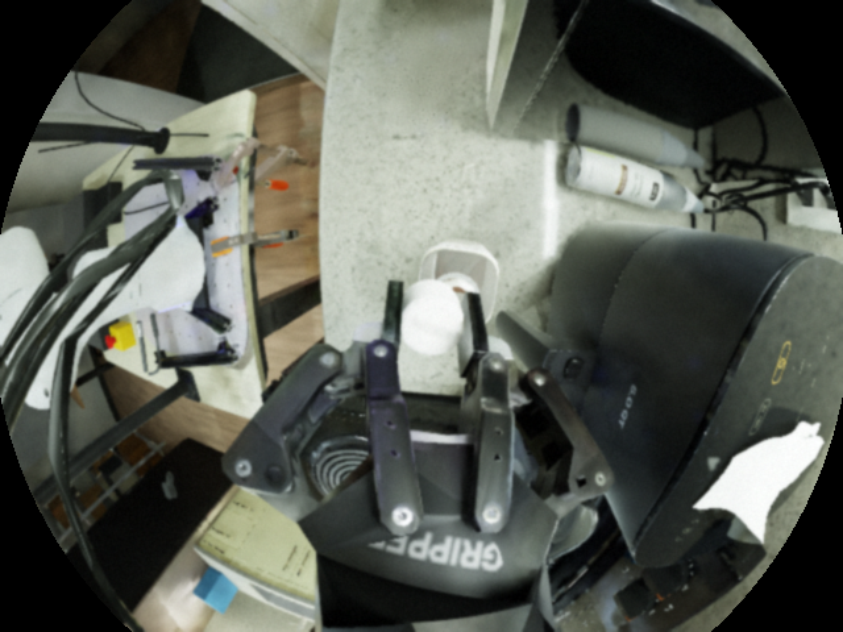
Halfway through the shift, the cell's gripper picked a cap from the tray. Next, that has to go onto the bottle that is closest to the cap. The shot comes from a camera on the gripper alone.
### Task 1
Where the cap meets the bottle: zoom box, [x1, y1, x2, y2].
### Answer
[370, 230, 520, 380]
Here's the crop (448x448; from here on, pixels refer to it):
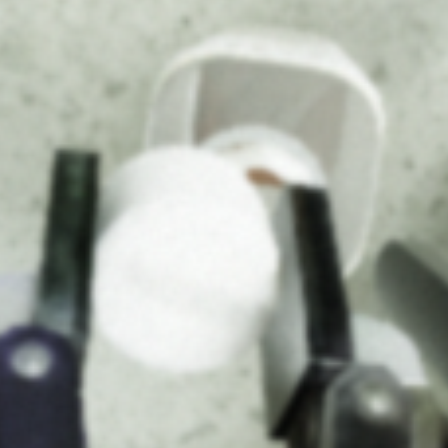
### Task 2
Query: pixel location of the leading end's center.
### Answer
(178, 231)
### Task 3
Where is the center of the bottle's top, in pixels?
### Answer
(253, 228)
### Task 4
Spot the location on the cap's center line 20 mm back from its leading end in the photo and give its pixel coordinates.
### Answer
(185, 282)
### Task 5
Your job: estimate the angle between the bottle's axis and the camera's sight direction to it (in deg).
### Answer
15°
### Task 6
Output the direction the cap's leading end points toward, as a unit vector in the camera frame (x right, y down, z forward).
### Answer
[-0.03, -0.42, 0.91]
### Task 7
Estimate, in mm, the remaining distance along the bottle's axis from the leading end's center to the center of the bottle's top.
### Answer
Can't tell exactly at this size: probably 0 to 17 mm. A closer look would settle it.
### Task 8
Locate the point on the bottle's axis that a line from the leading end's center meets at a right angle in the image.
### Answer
(251, 244)
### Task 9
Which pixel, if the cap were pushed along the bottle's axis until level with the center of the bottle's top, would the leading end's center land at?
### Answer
(184, 215)
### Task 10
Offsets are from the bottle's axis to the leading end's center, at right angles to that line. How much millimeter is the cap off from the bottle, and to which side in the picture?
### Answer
13.1 mm to the left
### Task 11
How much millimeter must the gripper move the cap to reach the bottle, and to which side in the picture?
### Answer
13.1 mm to the right
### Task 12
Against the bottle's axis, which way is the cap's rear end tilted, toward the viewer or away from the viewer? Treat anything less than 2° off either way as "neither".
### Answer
away
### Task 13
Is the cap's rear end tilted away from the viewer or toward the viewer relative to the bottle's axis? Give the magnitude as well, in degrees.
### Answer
away, 6°
